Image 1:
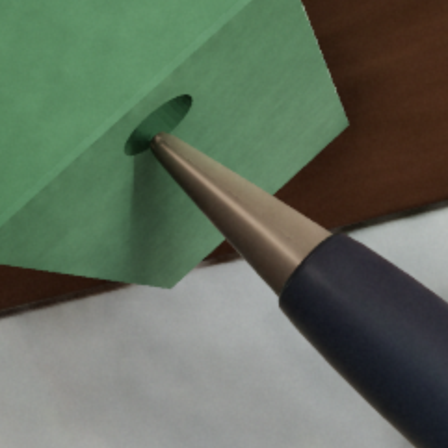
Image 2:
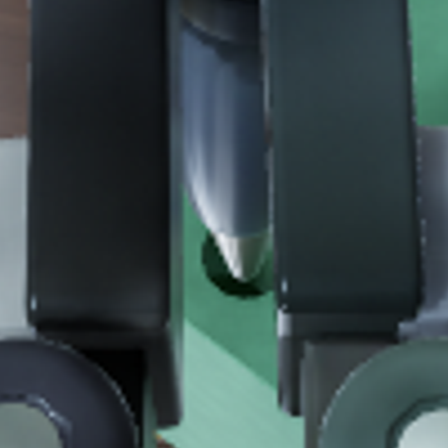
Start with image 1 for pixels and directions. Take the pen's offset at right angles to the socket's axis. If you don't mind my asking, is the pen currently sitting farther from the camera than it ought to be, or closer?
closer
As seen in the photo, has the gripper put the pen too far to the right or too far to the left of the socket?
It has put it too far to the left.
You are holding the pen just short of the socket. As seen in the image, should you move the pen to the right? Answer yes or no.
Yes
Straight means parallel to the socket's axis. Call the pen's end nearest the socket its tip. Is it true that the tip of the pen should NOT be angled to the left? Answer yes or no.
yes
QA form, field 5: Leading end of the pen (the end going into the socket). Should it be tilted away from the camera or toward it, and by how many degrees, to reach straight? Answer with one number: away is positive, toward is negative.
-2.0°
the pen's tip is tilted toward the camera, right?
no
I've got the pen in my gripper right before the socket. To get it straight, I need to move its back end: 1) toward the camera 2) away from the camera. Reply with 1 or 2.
2
